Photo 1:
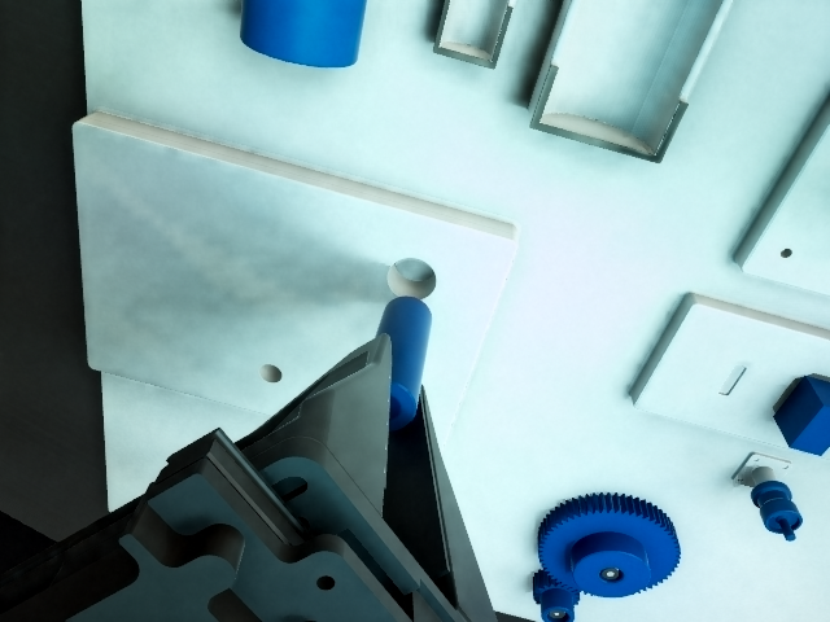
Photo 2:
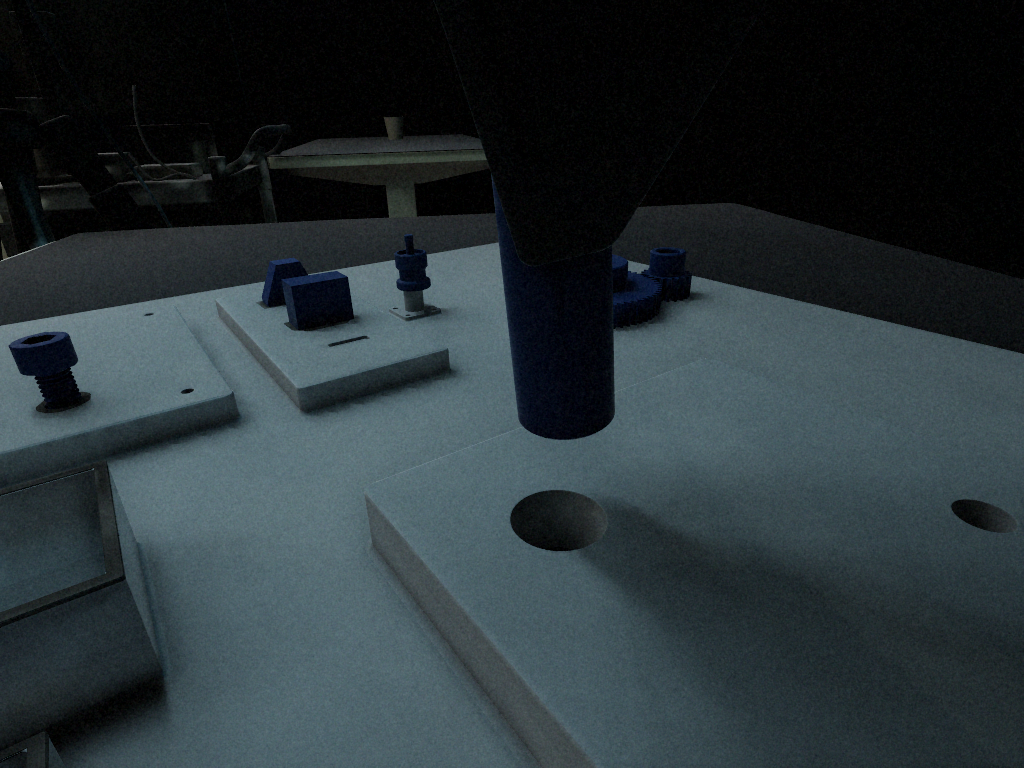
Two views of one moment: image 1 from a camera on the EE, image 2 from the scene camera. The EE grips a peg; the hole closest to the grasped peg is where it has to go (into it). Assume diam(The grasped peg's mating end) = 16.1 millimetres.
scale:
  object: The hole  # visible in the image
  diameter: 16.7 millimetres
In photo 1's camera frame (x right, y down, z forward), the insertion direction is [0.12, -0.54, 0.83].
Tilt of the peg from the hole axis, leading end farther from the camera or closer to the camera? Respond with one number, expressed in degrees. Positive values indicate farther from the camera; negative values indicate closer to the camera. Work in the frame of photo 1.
6
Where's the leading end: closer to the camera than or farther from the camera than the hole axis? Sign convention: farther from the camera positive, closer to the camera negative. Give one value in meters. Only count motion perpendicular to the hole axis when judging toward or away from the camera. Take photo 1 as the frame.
0.003
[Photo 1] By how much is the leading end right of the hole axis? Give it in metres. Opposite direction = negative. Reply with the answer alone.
0.002
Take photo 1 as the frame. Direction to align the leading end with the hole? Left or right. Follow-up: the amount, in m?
left, 0.002 m
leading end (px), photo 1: (407, 317)
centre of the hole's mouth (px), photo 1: (411, 279)
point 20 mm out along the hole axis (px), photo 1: (403, 310)
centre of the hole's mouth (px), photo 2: (558, 517)
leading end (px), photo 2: (566, 414)
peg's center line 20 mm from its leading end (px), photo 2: (559, 301)
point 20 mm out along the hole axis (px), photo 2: (559, 417)
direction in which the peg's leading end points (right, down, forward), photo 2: [0.10, 0.87, 0.48]
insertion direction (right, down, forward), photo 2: [0.02, 0.91, 0.42]
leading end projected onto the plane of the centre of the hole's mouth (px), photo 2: (564, 506)
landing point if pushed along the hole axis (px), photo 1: (414, 288)
